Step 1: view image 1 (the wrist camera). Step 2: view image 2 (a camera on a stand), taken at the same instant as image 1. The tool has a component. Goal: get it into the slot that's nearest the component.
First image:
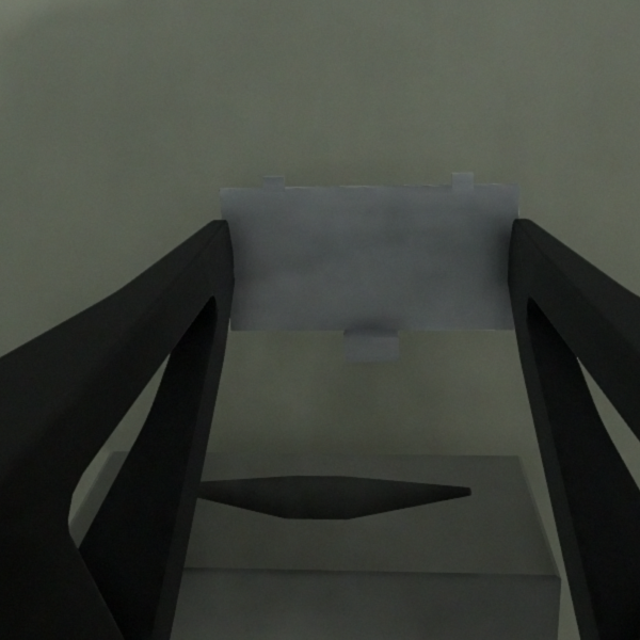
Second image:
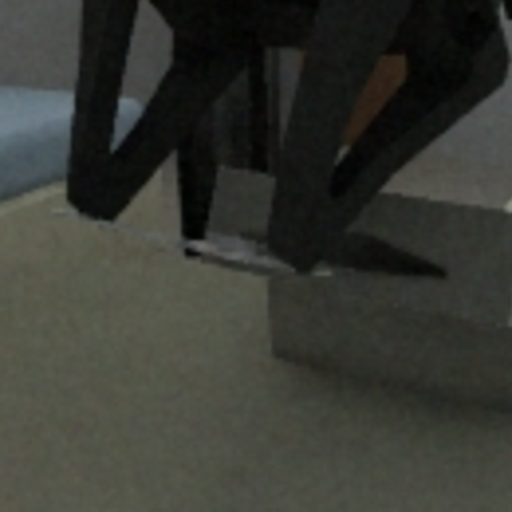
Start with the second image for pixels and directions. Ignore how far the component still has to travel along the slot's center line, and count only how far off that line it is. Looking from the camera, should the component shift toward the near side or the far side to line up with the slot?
Near side
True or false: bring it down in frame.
False
